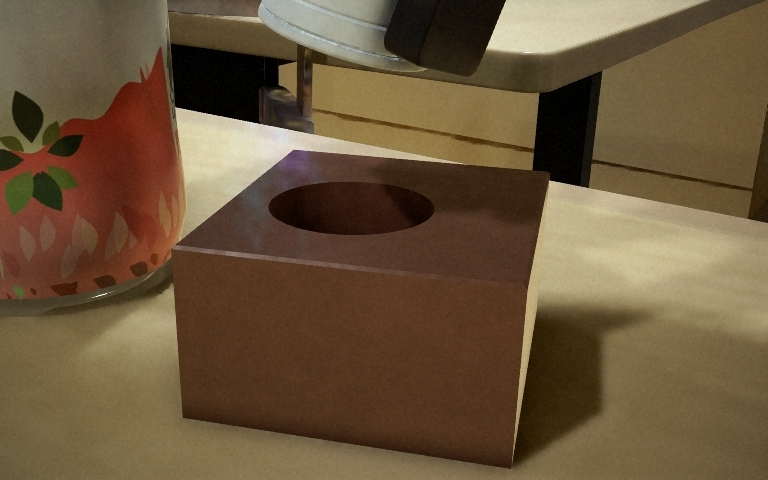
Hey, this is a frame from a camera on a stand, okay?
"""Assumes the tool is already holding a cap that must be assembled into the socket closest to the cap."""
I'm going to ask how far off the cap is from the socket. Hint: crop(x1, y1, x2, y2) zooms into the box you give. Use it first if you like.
crop(170, 0, 580, 410)
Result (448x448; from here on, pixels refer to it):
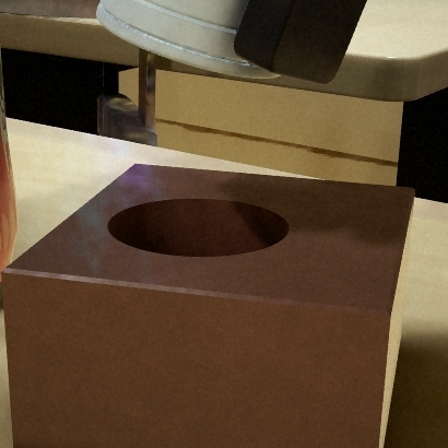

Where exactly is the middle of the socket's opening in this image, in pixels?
[198, 225]

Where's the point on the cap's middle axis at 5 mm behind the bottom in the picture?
[199, 14]

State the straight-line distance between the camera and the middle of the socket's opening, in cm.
17.3 cm

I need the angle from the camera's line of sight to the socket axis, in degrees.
71

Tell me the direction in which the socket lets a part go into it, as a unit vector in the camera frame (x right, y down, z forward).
[-0.02, 0.93, 0.36]

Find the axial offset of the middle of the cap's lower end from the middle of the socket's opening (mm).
33.0

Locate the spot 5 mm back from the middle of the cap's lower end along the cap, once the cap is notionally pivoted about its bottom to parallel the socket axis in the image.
[191, 12]

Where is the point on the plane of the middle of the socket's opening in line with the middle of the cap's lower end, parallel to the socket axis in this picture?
[189, 235]

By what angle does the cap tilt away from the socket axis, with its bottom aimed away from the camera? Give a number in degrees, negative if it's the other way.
4

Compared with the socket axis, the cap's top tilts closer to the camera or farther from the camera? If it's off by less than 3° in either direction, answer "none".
Closer

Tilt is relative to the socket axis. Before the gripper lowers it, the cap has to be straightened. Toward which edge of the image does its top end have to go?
Left

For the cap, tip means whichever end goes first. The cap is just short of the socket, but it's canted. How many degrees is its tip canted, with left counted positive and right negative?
+15°

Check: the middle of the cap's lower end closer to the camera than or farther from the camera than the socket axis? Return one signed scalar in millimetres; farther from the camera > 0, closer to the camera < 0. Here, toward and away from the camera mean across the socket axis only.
-5.7

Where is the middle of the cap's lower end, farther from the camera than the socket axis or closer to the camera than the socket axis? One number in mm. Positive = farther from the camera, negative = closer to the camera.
-5.7
